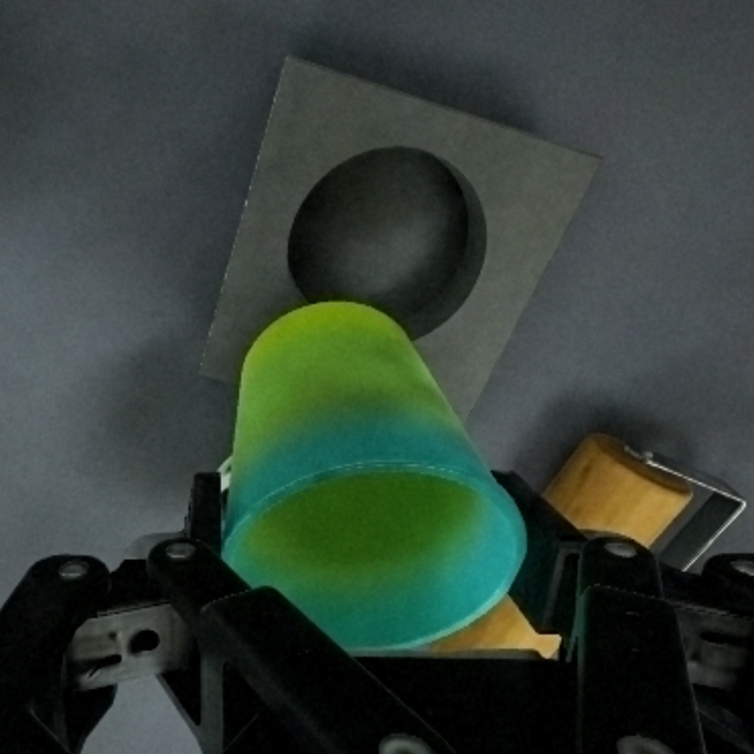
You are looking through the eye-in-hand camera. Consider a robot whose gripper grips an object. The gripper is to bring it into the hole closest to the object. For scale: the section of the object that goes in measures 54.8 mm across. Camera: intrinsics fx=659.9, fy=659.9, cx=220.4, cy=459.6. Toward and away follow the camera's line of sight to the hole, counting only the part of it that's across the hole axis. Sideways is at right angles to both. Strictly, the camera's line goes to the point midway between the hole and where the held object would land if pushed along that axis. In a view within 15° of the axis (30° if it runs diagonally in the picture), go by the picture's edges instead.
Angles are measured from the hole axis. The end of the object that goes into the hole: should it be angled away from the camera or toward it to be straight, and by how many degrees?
Away from the camera, 13.3°

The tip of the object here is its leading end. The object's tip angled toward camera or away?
toward

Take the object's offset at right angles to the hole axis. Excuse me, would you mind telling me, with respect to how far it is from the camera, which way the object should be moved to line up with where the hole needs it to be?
Nearer the camera

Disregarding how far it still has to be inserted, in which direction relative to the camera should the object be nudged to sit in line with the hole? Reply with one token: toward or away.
toward

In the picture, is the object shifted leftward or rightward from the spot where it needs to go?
It's shifted leftward.

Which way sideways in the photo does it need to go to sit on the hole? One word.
right
